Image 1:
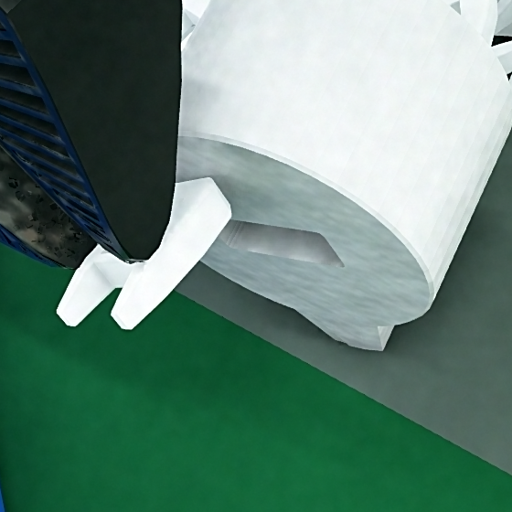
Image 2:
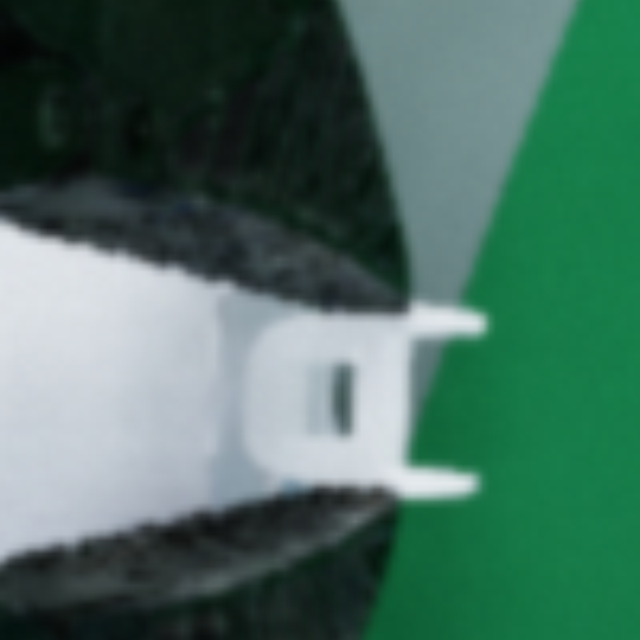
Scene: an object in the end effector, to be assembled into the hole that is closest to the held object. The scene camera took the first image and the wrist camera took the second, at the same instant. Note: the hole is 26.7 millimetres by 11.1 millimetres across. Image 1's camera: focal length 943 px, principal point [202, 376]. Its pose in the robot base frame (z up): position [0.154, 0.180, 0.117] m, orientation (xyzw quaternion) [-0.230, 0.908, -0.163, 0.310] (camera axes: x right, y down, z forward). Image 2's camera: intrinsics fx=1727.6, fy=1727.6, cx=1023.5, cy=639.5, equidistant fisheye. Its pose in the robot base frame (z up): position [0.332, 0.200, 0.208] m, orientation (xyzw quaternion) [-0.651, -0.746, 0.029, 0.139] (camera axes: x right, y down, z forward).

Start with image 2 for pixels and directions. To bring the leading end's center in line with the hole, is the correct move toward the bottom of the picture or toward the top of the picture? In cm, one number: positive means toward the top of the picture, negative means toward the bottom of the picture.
0.05
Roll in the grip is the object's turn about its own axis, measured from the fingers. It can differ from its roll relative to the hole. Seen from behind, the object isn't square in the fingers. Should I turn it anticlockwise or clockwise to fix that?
anticlockwise
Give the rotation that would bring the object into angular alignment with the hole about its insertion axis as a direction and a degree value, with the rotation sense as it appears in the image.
clockwise 18 deg
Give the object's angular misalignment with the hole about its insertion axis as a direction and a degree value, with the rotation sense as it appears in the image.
anticlockwise 18 deg
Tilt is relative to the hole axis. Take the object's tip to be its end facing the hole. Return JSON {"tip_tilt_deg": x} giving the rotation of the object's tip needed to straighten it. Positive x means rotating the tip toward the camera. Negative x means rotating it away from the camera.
{"tip_tilt_deg": 16}
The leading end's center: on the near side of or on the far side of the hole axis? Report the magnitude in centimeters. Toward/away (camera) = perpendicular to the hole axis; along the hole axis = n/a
near side, 1.60 cm
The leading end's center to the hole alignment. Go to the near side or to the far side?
far side
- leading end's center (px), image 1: [202, 194]
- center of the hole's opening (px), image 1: [271, 240]
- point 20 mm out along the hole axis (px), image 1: [223, 337]
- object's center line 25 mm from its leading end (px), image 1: [106, 293]
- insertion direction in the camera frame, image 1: [0.44, -0.87, 0.22]
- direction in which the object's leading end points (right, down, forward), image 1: [0.62, -0.70, 0.36]
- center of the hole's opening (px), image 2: [281, 395]
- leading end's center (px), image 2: [256, 398]
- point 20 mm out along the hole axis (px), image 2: [425, 400]
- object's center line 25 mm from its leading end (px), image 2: [432, 402]
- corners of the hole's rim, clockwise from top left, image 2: [286, 286], [303, 318], [277, 504], [257, 478]
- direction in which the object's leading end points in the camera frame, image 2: [-0.99, -0.07, 0.12]
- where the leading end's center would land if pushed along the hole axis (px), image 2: [246, 397]
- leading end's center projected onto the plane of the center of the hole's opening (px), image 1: [205, 188]
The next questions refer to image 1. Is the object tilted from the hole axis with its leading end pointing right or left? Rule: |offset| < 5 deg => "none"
right
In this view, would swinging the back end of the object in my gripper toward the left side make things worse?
Yes
